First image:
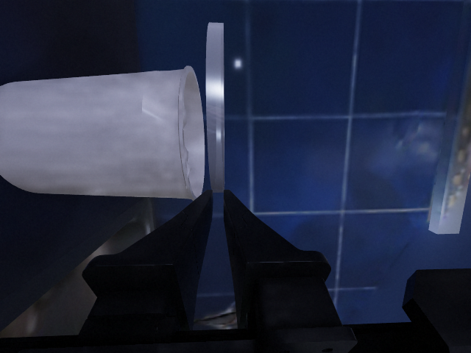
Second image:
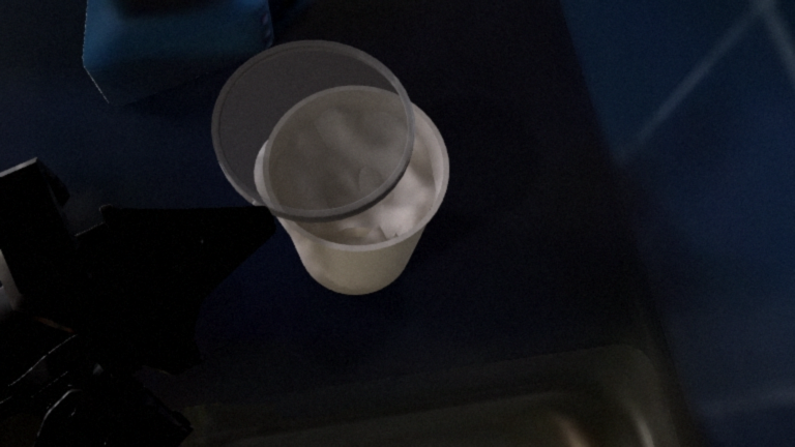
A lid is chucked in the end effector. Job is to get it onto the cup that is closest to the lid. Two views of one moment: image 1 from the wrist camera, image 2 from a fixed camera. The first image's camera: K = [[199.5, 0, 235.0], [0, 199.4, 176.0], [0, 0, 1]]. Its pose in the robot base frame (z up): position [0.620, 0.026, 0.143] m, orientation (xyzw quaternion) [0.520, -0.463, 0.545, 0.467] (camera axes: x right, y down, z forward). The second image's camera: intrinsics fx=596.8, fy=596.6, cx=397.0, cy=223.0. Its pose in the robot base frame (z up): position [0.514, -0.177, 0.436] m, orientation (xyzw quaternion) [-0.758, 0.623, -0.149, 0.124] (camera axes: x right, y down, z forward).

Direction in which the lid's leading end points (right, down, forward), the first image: [-1.00, 0.00, -0.05]
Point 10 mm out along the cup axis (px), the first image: (208, 137)
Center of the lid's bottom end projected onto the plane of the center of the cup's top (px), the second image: (317, 144)
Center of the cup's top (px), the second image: (357, 163)
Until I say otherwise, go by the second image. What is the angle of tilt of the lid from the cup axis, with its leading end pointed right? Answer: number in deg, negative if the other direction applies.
-1.1
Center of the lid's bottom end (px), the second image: (315, 130)
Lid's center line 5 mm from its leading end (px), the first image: (219, 117)
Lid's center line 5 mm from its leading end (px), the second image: (315, 126)
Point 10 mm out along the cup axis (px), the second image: (357, 155)
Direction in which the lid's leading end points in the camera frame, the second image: [-0.09, 0.36, 0.93]
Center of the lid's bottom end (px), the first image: (213, 117)
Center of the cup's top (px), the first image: (196, 137)
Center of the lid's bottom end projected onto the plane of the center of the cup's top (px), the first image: (191, 117)
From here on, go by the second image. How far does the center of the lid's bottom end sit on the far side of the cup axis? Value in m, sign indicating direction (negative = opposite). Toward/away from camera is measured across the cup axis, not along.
+0.014
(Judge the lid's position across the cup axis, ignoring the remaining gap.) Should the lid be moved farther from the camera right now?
No
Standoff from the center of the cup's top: 0.016 m
